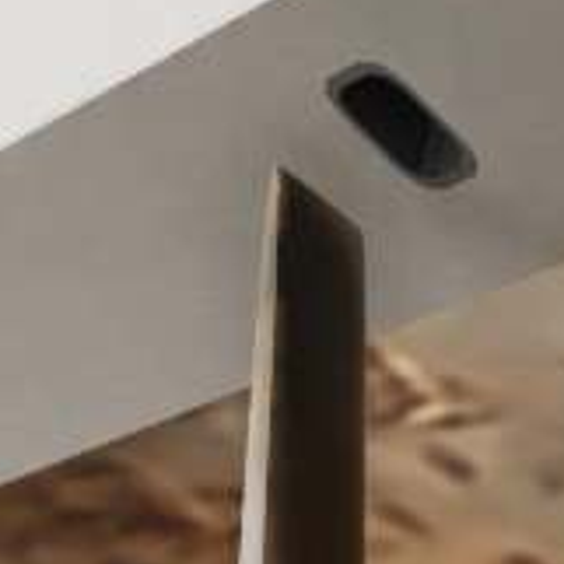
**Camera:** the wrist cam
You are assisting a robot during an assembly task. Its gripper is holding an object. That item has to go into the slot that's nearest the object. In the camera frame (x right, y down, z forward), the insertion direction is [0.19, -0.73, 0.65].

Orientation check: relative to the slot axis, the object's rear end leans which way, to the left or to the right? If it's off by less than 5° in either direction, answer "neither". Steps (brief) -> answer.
Leading end at (318, 199)
20 mm back along its center line: (308, 438)
If it were straight, that would be at (248, 433)
The difference has a component of 59.5 px to the right
At about 16.23 px/mm, that's 59.5 / 16.23 = 3.7 mm
Its rear end leans asin(3.7 / 20) = 11° that way, so its leading end points to the left
So: right

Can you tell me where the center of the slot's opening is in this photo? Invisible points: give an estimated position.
(402, 127)

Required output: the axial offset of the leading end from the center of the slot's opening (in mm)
8.0 mm

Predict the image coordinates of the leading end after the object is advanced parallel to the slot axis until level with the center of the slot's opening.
(343, 118)

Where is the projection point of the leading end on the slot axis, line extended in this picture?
(380, 209)
